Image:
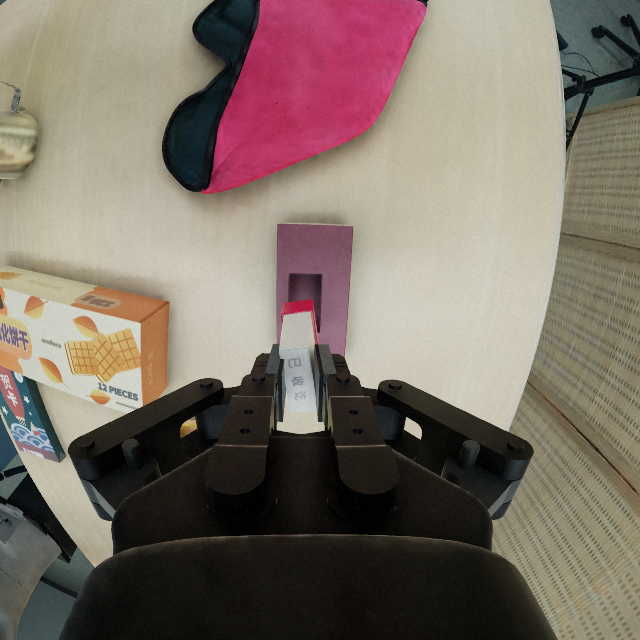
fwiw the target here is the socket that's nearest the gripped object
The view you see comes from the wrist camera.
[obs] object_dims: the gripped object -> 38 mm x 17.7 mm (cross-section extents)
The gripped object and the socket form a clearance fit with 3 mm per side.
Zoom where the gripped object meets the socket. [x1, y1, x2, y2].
[200, 210, 390, 400]
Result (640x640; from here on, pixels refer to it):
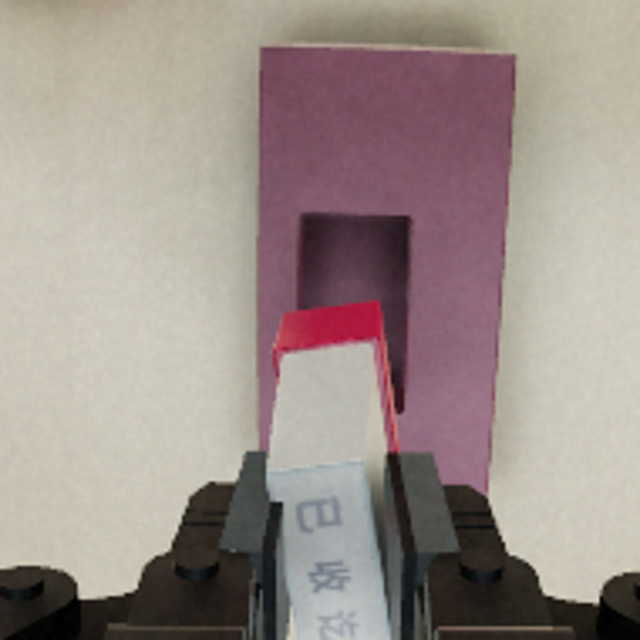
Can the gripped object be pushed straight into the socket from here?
Not yet. Twist the gripped object 9° clockwise, as seen from its rear end. Shift the gripped object 7 mm toward the viewer. Then guide it straight in.
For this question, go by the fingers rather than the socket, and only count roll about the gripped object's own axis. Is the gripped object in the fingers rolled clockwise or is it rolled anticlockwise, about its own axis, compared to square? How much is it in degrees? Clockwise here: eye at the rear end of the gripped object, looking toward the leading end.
9° anticlockwise
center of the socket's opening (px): [352, 316]
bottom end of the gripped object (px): [345, 404]
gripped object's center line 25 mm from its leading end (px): [342, 458]
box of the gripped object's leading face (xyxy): [282, 299, 406, 502]
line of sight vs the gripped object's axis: 21°
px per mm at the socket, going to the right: 4.7
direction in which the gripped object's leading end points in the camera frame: [-0.03, -0.32, 0.95]
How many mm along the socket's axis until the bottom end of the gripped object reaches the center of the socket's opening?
Unclear at this size: probably 18 to 42 mm. A closer look would settle it.
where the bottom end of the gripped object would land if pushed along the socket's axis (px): [349, 348]
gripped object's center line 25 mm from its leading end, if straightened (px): [342, 459]
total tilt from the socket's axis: 1°
